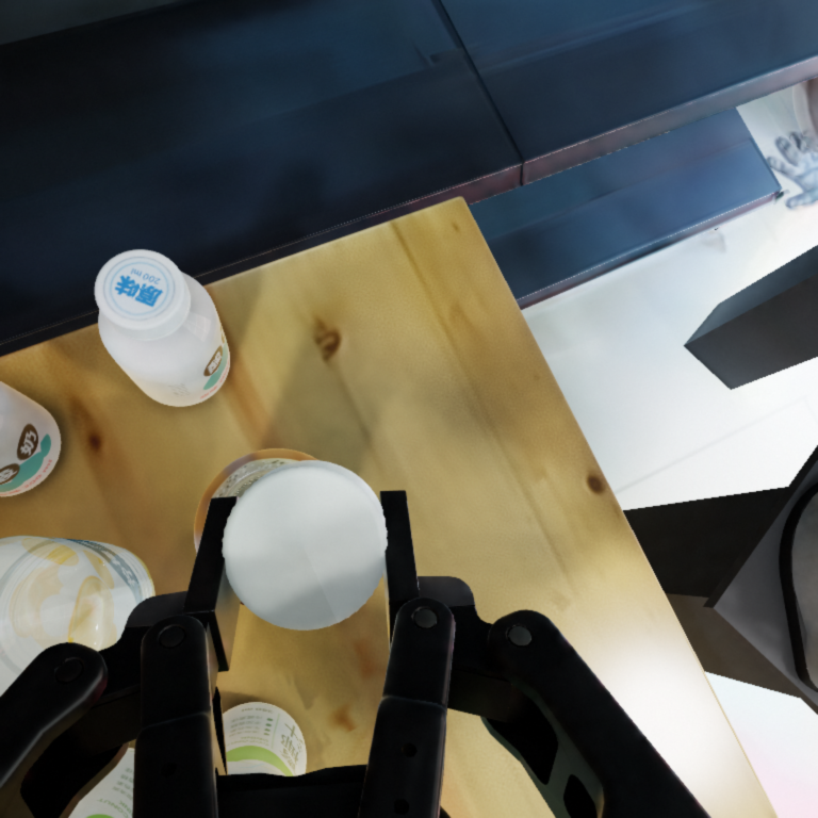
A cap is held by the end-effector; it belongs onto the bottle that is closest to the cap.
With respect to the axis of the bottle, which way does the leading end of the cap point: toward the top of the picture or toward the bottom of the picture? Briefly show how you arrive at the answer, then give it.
Leading end at (311, 536)
10 mm back along its center line: (307, 544)
If it were straight, that would be at (312, 535)
The difference has a component of 8.8 px toward the bottom of the picture
At about 4.25 px/mm, that's 8.8 / 4.25 = 2.1 mm
Its top leans asin(2.1 / 10) = 12° that way, so its leading end points toward the top of the picture
Answer: up

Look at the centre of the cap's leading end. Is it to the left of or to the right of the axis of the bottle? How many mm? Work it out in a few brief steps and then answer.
Leading end at (311, 536), bottle at (271, 519)
Gap along the axis ≈ 39.4 mm
Pushed straight on, it lands at (308, 540)
Its miss has a component of 37.6 px right
Scale that way ≈ 3.26 px/mm
Offset = 37.6 / 3.26 = 11.5 mm
Answer: 11.5 mm right

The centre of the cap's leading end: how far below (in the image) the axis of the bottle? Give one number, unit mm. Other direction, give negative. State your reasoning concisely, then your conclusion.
Leading end at (311, 536), bottle at (271, 519)
Gap along the axis ≈ 39.4 mm
Pushed straight on, it lands at (308, 540)
Its miss has a component of 21.0 px toward the bottom of the picture
Scale that way ≈ 3.26 px/mm
Offset = 21.0 / 3.26 = 6.4 mm
Answer: 6.4

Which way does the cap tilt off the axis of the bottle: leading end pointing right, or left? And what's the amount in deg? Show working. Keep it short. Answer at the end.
Leading end at (311, 536)
10 mm back along its center line: (307, 544)
If it were straight, that would be at (312, 535)
The difference has a component of 4.7 px left
At about 4.21 px/mm, that's 4.7 / 4.21 = 1.1 mm
Its top leans asin(1.1 / 10) = 6° that way, so its leading end points right
Answer: 6° right
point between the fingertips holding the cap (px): (312, 519)
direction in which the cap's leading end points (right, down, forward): [-0.05, 0.01, 1.00]
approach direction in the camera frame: [-0.16, 0.21, 0.96]
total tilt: 14°
